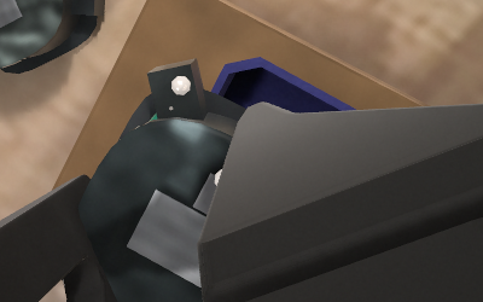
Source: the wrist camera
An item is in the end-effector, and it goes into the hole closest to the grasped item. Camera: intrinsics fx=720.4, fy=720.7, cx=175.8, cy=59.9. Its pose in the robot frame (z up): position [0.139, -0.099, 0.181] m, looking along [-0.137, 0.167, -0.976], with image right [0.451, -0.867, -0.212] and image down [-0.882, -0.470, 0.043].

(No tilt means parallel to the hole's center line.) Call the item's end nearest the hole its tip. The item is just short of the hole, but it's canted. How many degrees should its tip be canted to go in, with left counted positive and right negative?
-4°

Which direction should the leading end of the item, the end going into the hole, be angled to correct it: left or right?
right

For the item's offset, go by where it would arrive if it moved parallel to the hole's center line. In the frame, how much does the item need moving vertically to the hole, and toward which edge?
4.0 mm, toward the bottom edge

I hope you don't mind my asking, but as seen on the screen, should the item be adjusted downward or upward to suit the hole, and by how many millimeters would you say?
Downward, 4.0 mm

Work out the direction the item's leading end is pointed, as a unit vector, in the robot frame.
[0.03, 0.09, -1.00]

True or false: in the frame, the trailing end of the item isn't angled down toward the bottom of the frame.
False

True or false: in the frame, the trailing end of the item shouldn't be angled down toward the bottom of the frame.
True

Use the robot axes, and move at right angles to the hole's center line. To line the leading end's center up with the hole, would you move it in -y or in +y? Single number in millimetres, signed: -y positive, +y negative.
8.2

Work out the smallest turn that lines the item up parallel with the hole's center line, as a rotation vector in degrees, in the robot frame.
[-5, 2, 0]

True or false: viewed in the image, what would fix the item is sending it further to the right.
True
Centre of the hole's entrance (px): x=272, y=174
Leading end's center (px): x=212, y=192
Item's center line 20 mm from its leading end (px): x=199, y=232
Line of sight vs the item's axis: 17°
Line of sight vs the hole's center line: 12°
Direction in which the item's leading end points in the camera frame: [0.15, -0.11, 0.98]

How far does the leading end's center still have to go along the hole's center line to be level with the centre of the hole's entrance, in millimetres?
Hard to tell when looking along the axis: roughly 24 to 41 mm. A look from the side would settle it.
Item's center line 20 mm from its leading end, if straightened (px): x=190, y=223
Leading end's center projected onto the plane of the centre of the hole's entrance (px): x=240, y=154
